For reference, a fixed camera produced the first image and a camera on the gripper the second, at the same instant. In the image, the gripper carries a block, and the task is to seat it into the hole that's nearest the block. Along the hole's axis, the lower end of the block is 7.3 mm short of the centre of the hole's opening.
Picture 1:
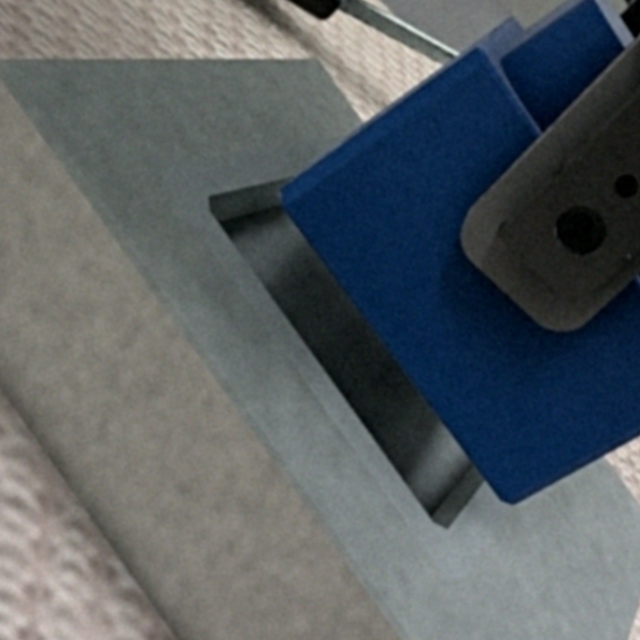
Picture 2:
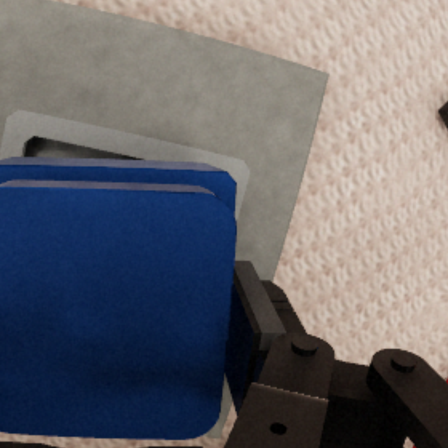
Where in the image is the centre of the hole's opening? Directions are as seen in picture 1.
[392, 321]

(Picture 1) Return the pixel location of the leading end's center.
[424, 298]

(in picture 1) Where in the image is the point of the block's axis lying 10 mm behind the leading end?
[470, 269]

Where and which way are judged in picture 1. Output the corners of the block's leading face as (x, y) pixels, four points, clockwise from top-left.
[270, 196], [357, 127], [532, 371], [508, 515]

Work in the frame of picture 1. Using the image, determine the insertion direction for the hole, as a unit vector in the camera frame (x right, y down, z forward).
[-0.74, 0.54, 0.40]

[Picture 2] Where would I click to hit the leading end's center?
[104, 264]

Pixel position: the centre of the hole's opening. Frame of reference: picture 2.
[105, 257]

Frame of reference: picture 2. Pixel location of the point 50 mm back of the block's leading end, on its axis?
[99, 319]

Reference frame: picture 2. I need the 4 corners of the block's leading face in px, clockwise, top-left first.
[4, 156], [211, 162], [198, 363], [6, 356]

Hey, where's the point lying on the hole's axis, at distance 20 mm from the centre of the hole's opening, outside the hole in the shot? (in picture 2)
[108, 279]

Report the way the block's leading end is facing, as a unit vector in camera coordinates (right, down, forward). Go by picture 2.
[0.00, -0.20, 0.98]

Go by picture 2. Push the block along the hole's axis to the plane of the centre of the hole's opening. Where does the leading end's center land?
[103, 256]

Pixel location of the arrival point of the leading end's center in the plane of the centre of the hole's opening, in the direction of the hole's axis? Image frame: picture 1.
[394, 321]

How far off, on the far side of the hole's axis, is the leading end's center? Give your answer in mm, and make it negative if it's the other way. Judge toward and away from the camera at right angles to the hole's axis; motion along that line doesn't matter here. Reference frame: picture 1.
0.5

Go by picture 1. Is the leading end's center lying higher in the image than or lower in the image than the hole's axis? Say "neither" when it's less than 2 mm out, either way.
neither

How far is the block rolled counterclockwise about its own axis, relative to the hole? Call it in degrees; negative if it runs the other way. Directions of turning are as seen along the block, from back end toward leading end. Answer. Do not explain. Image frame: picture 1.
11

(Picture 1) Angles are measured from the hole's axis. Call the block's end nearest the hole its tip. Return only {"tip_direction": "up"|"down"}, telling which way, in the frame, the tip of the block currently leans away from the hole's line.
{"tip_direction": "up"}

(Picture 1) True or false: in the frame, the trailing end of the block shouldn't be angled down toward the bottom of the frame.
True

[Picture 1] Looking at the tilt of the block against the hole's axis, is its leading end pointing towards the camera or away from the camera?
towards

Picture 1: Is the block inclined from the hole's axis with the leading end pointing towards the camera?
yes
